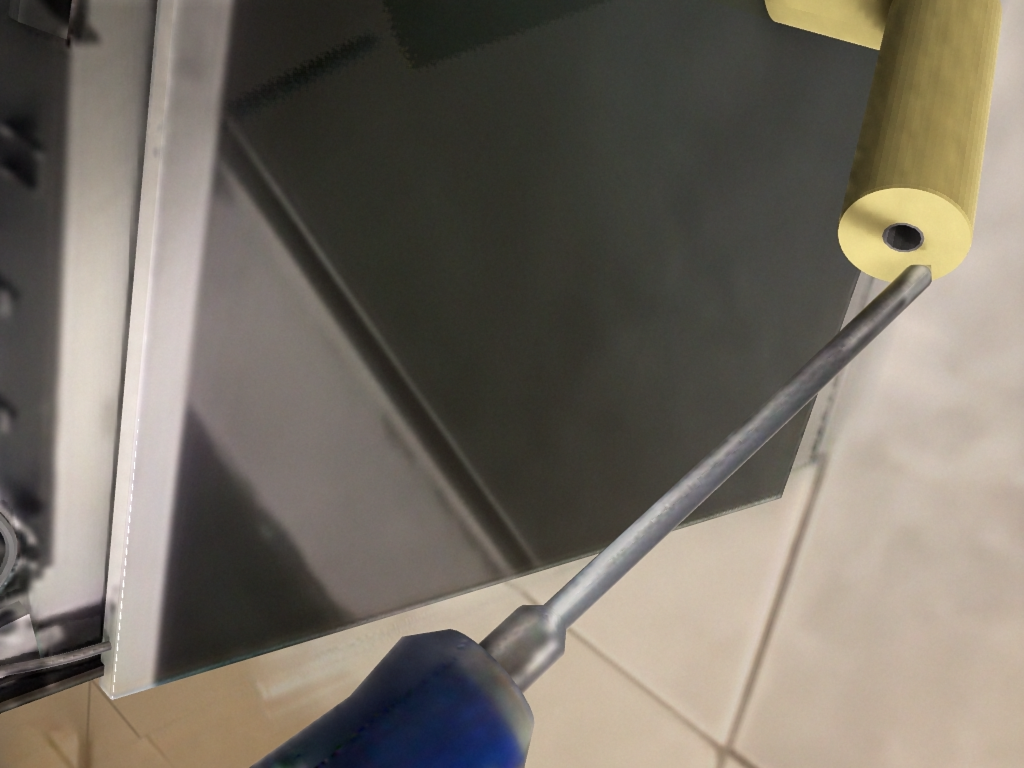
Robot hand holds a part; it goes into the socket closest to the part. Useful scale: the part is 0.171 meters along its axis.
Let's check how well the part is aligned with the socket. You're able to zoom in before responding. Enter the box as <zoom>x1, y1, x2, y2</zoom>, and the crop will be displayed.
<zoom>720, 190, 990, 460</zoom>
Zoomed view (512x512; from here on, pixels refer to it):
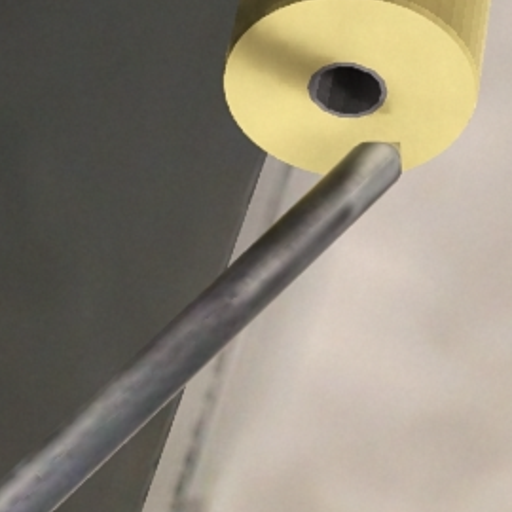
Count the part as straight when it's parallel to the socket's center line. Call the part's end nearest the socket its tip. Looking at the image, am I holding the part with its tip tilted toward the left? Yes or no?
No
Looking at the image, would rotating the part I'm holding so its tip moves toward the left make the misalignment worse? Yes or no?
No
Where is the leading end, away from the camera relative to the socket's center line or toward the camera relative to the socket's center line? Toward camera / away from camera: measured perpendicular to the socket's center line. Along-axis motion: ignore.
away
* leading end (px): (399, 141)
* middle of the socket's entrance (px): (347, 90)
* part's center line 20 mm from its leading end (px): (243, 294)
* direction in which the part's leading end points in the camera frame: [0.69, -0.57, 0.44]
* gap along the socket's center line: 2.3 mm
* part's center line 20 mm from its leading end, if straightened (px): (366, 343)
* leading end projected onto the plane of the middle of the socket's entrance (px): (403, 119)
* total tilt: 25 degrees
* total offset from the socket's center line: 4.7 mm
